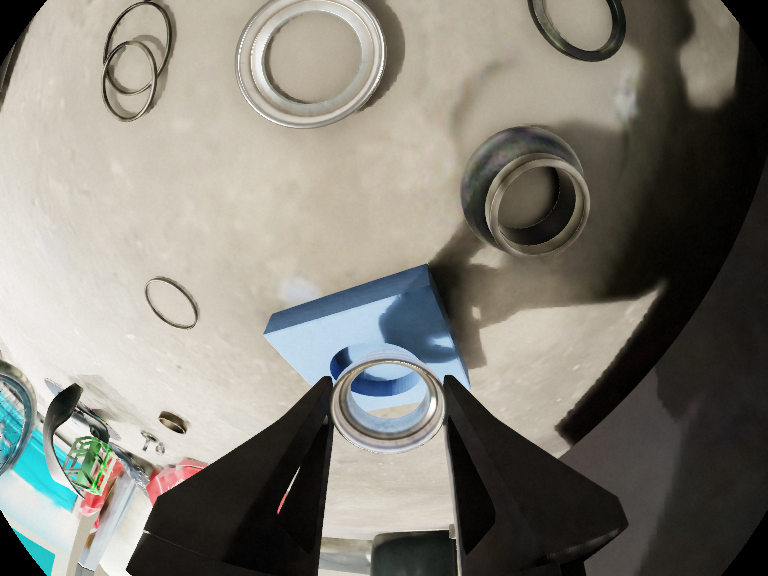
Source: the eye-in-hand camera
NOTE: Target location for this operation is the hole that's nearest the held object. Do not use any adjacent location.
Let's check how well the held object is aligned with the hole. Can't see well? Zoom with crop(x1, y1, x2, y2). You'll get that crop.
crop(240, 230, 510, 500)
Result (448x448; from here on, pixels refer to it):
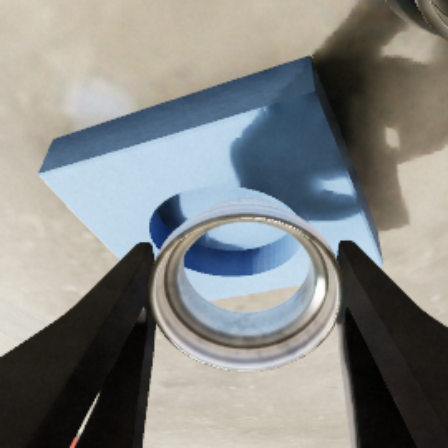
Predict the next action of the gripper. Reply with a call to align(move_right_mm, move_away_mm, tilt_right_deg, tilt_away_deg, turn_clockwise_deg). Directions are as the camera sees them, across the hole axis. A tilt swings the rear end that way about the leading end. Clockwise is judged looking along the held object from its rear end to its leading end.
align(-5.7, 16.8, 0, 27, 0)
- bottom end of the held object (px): [246, 260]
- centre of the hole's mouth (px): [225, 236]
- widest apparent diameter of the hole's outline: 154 px
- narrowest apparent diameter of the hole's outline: 90 px
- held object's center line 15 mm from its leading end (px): [246, 295]
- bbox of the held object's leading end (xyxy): [176, 197, 316, 316]
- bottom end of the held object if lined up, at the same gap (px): [221, 293]
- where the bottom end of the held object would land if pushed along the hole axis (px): [248, 201]
